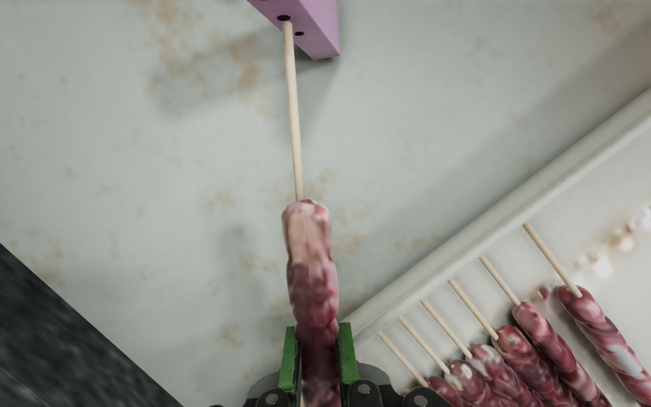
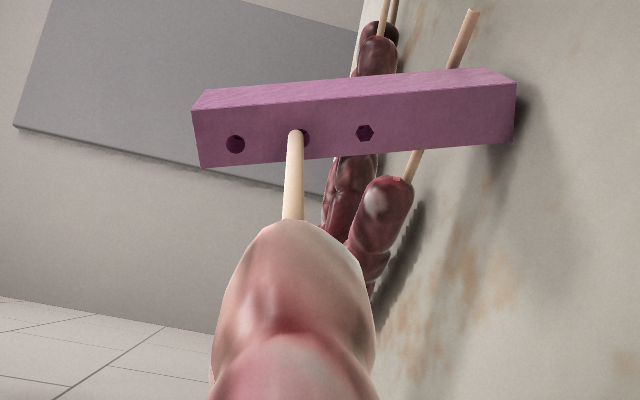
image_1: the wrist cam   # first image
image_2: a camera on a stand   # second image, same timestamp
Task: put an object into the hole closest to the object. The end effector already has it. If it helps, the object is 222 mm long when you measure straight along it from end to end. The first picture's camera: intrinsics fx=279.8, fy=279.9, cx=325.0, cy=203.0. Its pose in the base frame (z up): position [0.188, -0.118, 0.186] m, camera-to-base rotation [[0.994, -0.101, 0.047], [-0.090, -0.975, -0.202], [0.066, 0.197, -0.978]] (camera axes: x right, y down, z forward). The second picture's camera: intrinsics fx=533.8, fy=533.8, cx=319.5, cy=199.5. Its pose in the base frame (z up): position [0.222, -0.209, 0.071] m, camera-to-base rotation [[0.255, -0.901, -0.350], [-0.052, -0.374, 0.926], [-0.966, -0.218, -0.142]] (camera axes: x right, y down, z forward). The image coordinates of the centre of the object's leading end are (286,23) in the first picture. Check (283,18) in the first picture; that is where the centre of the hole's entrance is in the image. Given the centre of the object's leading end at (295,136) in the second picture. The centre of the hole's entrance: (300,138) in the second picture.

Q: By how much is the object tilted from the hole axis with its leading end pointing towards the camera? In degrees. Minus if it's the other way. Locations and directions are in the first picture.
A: -1
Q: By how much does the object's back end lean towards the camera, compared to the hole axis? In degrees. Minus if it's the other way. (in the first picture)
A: +1
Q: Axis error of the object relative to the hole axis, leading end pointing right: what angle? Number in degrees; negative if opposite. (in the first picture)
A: 0
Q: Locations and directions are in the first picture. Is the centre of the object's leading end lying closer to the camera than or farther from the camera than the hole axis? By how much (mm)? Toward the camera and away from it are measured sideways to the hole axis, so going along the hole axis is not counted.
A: closer, 1.5 mm
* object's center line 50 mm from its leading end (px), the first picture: (298,149)
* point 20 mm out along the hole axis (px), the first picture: (288,70)
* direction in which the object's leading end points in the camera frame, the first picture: [-0.08, -0.98, -0.19]
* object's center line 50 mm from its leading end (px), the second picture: (294,209)
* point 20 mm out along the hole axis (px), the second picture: (301,162)
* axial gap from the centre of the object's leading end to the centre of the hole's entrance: 2.5 mm
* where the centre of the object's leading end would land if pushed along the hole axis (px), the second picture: (295,134)
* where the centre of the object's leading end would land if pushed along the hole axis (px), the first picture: (286,16)
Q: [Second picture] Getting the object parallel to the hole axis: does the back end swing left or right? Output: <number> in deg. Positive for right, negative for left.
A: +1
